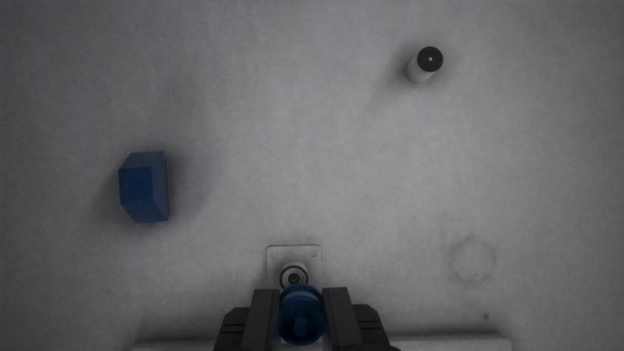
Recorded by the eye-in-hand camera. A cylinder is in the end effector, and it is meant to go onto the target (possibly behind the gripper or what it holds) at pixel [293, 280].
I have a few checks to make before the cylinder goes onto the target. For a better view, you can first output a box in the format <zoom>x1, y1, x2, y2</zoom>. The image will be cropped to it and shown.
<zoom>220, 191, 380, 351</zoom>
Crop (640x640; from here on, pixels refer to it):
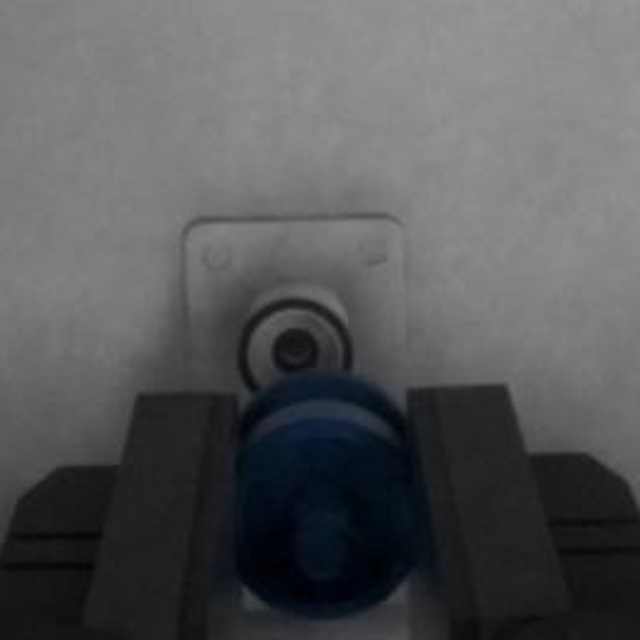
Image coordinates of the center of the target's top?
(295, 357)
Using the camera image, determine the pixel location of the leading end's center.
(320, 465)
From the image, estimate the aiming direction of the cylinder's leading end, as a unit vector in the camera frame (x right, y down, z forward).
[-0.03, -0.01, 1.00]
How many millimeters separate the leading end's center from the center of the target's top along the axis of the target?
Unclear from nearly end-on: probably 0 to 5 mm. A side view would help.
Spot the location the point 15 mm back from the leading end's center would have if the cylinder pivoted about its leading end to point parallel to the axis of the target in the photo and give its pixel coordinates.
(321, 504)
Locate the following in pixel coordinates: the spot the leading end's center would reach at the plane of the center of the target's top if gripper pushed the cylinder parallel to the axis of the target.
(320, 462)
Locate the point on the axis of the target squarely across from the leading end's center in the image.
(294, 358)
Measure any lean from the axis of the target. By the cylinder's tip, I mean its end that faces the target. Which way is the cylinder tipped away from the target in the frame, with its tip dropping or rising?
rising
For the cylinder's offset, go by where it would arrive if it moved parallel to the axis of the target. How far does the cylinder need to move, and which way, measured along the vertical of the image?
7.6 mm toward the top
